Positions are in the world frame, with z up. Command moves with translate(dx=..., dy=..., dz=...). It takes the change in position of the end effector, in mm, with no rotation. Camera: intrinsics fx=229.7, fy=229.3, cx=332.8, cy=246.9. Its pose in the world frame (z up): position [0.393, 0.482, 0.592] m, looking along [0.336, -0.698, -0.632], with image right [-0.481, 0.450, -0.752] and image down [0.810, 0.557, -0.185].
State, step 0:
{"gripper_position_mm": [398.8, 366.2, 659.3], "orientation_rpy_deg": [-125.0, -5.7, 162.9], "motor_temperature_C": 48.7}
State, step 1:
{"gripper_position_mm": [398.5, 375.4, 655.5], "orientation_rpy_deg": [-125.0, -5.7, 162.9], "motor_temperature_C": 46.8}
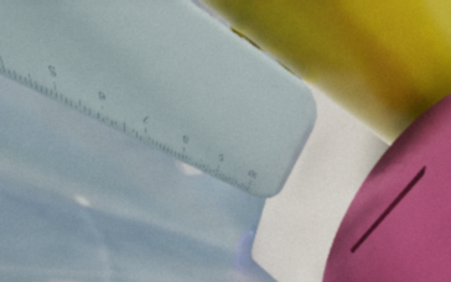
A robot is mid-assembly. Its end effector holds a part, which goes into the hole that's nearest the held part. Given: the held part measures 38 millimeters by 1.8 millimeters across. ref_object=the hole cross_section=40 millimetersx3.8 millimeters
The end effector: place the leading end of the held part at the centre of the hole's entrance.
translate(dx=2.0, dy=16.3, dz=-28.8)
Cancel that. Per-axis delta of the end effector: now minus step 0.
[-0.3, 9.2, -3.8]
